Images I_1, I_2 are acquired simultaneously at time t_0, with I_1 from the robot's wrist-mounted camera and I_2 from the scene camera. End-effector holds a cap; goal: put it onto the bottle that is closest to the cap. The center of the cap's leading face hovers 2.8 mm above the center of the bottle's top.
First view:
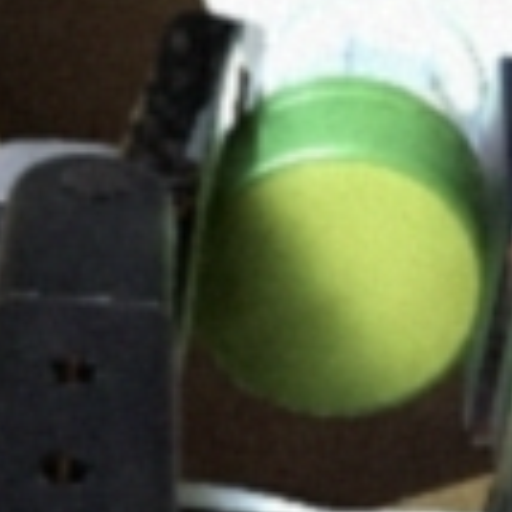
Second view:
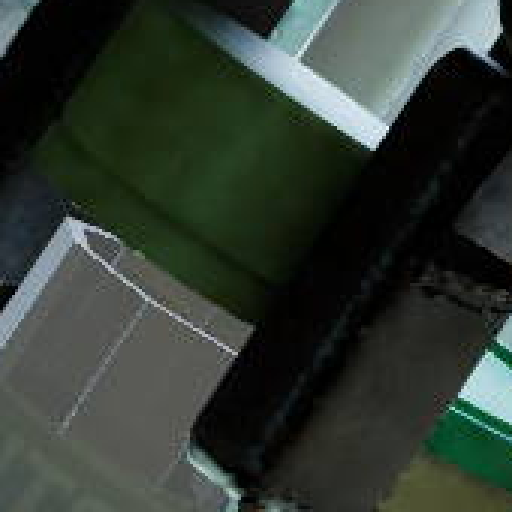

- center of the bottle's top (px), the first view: (364, 179)
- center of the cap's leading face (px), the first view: (345, 206)
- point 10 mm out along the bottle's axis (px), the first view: (360, 227)
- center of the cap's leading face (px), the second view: (181, 255)
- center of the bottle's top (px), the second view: (185, 299)
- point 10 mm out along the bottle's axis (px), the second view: (257, 192)
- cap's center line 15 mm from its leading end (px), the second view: (292, 93)
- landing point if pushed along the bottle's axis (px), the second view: (160, 285)
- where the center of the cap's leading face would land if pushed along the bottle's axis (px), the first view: (346, 193)

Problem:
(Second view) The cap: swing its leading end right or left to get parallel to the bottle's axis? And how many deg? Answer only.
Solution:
right, 1°

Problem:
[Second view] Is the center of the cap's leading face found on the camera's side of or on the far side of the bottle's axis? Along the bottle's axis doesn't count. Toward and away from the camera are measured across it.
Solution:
camera's side

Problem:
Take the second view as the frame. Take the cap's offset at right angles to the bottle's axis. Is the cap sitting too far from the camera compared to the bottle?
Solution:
No

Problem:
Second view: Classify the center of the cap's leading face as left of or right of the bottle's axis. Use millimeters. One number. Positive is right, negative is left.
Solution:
-2.1

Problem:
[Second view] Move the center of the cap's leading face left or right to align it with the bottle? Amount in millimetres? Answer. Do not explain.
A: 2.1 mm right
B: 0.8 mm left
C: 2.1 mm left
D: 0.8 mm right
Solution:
A
